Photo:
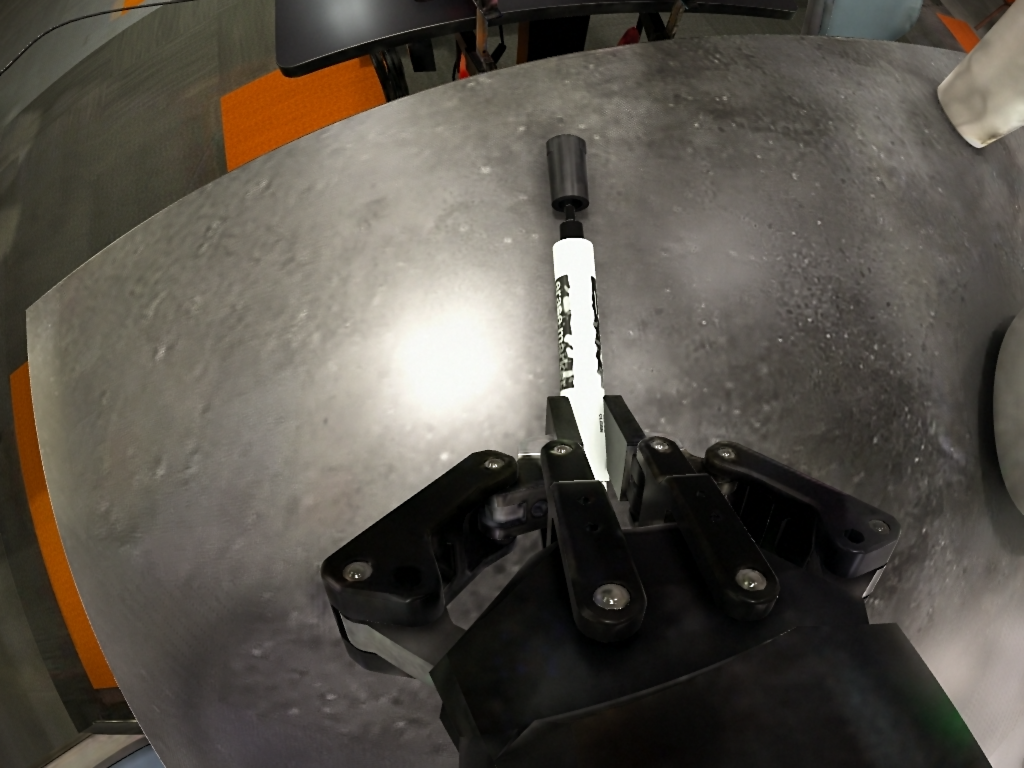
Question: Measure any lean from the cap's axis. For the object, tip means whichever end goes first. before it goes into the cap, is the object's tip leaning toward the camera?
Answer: no
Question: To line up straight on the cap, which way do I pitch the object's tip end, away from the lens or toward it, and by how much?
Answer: Toward the lens, 5°
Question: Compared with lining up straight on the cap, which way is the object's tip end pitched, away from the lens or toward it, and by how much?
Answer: Away from the lens, 5°
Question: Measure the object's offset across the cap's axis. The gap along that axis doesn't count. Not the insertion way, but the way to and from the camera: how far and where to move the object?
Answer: 5.2 mm farther from the camera
